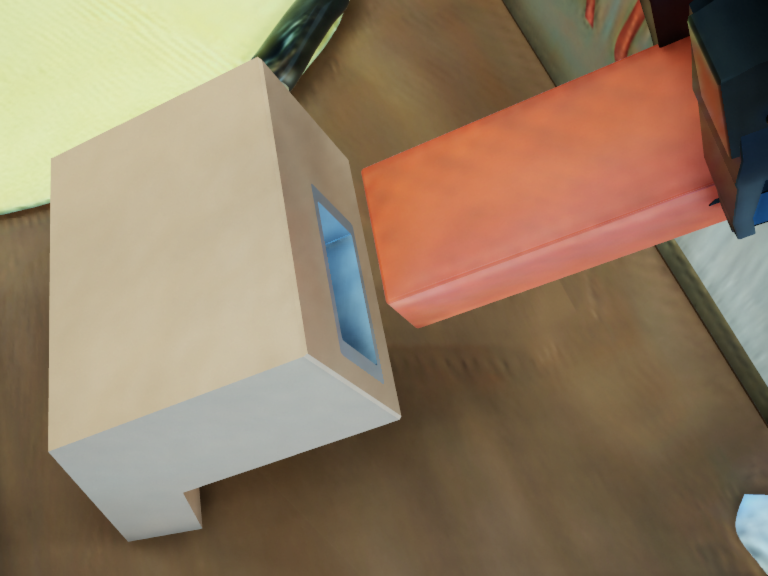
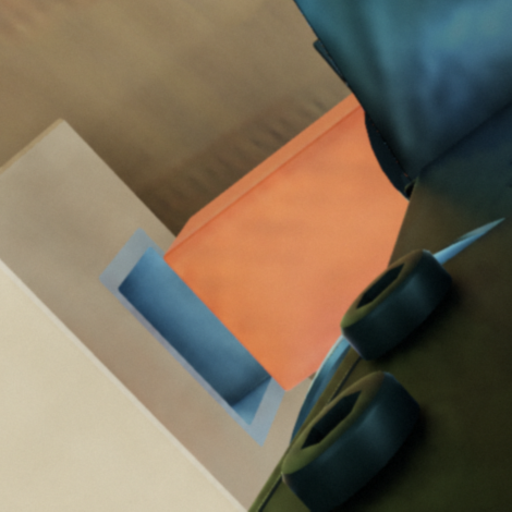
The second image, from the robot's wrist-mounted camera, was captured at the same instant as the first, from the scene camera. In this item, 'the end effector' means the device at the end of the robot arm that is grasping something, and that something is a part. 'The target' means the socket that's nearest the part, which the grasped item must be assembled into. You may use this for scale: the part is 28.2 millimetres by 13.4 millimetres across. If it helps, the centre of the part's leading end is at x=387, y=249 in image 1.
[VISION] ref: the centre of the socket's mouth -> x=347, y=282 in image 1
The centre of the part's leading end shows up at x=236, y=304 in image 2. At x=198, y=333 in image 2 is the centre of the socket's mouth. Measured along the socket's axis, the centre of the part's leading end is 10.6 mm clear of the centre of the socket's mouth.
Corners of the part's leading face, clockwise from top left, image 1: x=359, y=168, x=389, y=201, x=416, y=330, x=385, y=304
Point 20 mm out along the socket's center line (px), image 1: x=444, y=244
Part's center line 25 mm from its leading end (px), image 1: x=517, y=198
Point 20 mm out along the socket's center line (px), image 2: x=291, y=260
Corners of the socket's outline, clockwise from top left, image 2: x=150, y=245, x=273, y=374, x=249, y=426, x=116, y=289
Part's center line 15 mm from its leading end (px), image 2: x=309, y=249
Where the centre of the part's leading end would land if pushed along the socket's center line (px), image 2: x=186, y=343
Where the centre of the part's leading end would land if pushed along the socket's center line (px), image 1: x=336, y=269

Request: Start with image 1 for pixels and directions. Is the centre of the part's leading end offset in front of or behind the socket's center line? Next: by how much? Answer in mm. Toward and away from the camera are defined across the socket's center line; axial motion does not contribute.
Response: 3 mm in front

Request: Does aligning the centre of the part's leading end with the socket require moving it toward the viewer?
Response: No

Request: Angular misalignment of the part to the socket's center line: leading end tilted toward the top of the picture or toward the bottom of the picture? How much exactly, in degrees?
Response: 1 deg up

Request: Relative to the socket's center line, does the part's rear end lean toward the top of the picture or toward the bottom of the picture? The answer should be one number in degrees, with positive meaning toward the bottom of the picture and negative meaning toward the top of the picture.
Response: +1

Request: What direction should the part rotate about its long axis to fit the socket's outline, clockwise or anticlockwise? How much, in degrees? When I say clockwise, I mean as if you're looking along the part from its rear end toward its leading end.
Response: 1 deg clockwise

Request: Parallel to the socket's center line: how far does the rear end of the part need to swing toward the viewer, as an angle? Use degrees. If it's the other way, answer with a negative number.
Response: -1

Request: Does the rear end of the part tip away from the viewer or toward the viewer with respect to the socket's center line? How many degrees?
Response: 1 deg toward

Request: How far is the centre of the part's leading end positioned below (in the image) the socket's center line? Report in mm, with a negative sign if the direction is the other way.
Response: -3

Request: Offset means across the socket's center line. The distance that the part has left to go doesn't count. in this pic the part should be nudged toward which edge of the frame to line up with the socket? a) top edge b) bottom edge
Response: b
